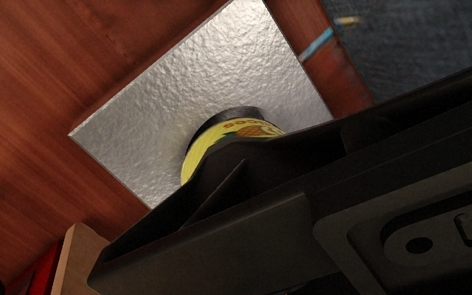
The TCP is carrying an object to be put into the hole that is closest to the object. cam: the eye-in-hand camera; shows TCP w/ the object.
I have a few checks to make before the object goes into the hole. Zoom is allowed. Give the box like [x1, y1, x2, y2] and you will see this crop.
[100, 0, 360, 260]
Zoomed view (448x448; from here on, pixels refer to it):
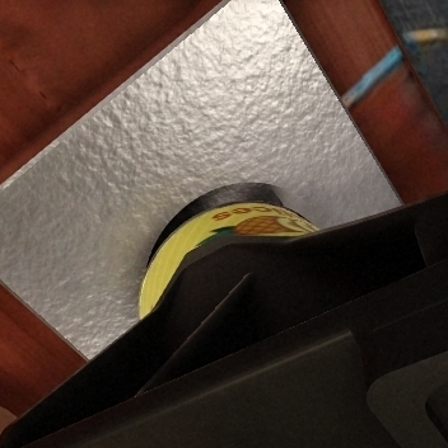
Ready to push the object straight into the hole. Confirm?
Not yet. Swing the object's rear end 3 degrees to the right, pivoting on its leading end. Move the object 4.0 mm to the right and 3.1 mm toward the top of the picture. Then slide it straight in.
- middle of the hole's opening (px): [244, 281]
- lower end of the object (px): [241, 300]
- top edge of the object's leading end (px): [243, 199]
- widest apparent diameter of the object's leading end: 207 px
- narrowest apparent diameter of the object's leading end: 181 px
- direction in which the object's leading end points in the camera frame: [-0.28, -0.32, 0.91]
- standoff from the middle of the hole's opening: 8.2 mm
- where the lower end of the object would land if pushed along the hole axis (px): [233, 291]
